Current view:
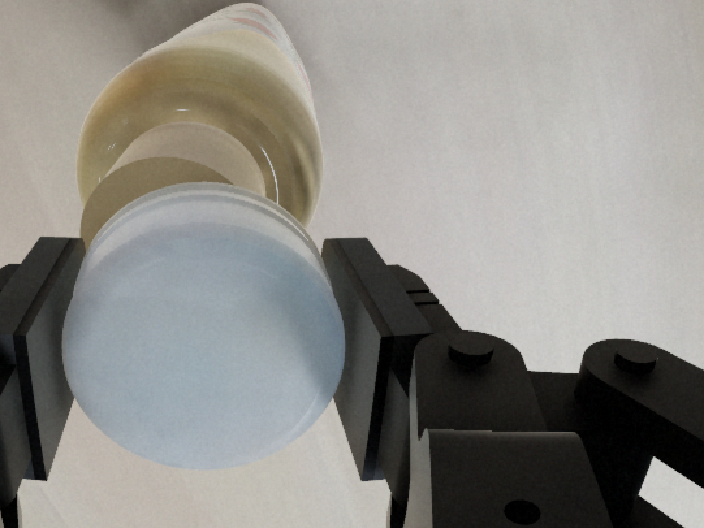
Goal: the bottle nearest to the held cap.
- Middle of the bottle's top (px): (169, 245)
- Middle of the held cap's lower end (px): (202, 302)
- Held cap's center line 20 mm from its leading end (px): (203, 365)
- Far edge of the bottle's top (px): (147, 319)
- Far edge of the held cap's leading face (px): (171, 401)
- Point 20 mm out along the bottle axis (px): (148, 296)
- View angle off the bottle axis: 27°
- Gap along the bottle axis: 18.5 mm
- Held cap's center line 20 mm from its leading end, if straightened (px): (185, 374)
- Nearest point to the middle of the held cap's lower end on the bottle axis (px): (150, 292)
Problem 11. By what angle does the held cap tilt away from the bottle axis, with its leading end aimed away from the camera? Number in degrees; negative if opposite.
+6
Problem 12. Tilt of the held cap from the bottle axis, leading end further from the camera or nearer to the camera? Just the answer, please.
Further
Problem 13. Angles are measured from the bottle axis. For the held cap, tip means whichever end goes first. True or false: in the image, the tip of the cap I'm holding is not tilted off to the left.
False
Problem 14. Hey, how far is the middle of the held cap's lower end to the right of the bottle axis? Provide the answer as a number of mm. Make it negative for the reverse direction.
+8.7
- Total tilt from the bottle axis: 8°
